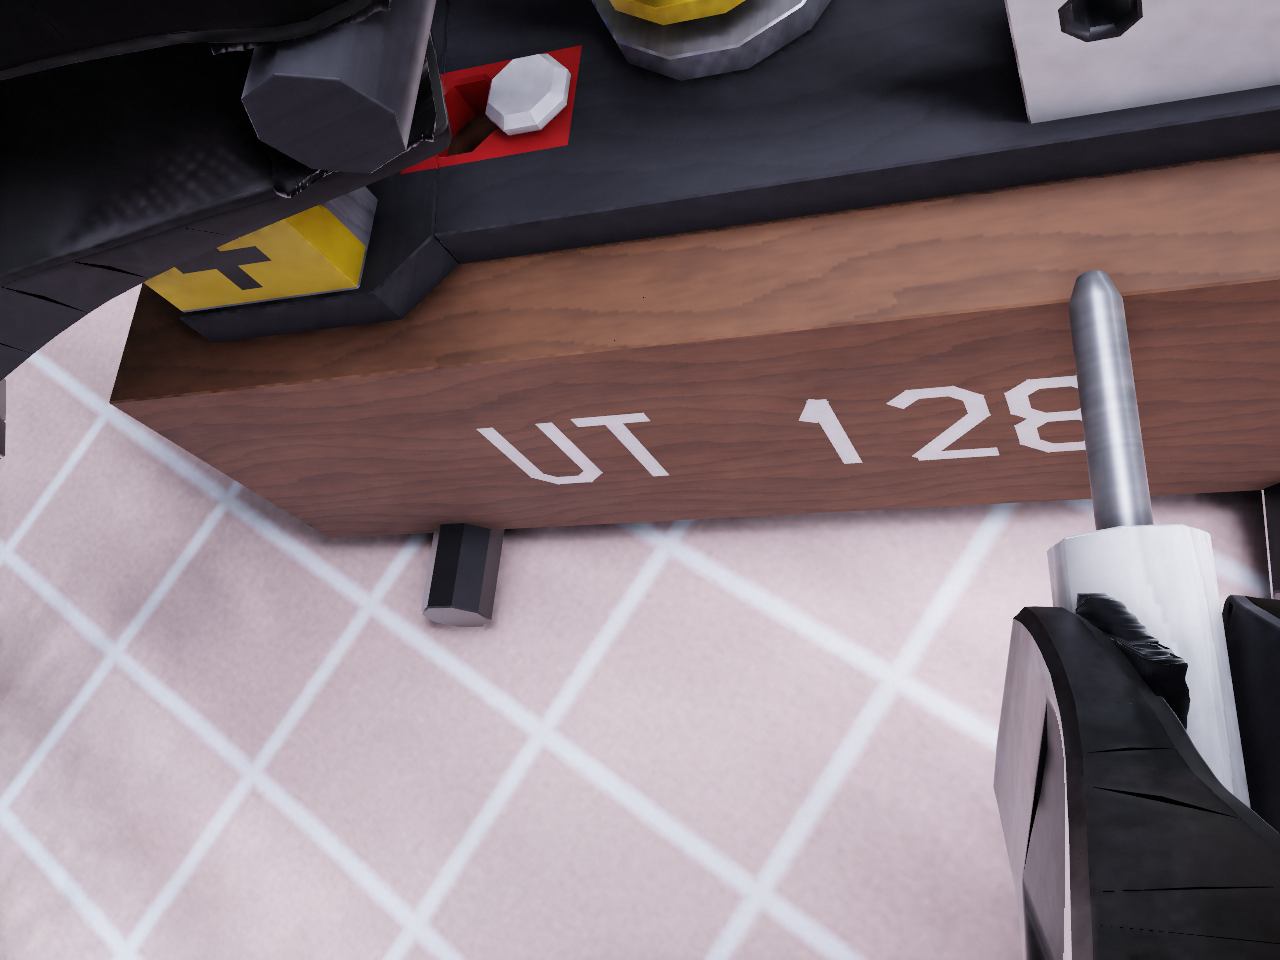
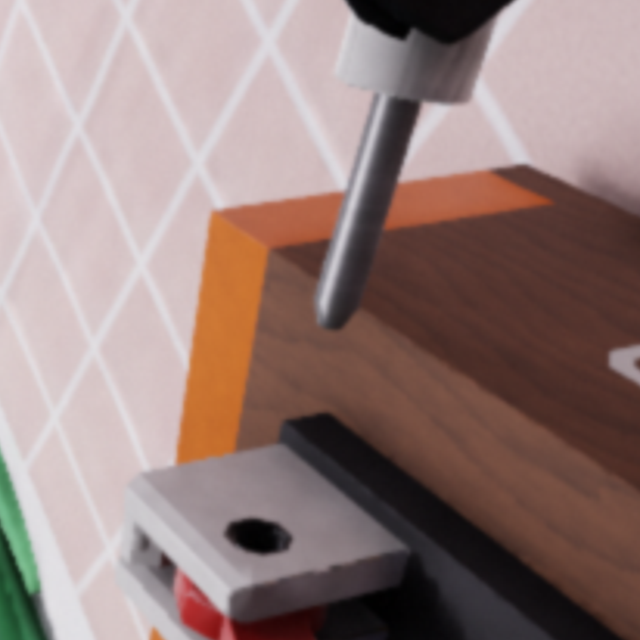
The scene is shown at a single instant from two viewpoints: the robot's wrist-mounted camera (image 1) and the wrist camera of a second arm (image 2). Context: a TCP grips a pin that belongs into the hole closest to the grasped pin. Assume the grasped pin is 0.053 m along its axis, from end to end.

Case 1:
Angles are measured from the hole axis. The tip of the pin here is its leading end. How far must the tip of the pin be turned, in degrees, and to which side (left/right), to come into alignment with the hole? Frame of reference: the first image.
5 degrees, right

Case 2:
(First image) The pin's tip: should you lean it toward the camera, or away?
away

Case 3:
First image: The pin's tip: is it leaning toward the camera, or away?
toward

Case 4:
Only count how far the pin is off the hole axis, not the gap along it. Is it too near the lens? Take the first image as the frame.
No

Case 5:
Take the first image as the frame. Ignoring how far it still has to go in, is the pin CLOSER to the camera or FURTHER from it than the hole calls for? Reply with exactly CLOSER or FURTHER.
FURTHER

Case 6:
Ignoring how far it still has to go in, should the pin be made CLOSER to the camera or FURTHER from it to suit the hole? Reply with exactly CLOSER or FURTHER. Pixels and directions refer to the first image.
CLOSER

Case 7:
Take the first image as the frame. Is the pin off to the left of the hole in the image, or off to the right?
It's off to the left.

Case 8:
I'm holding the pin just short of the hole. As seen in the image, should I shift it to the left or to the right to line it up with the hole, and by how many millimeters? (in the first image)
To the right, 1.8 mm
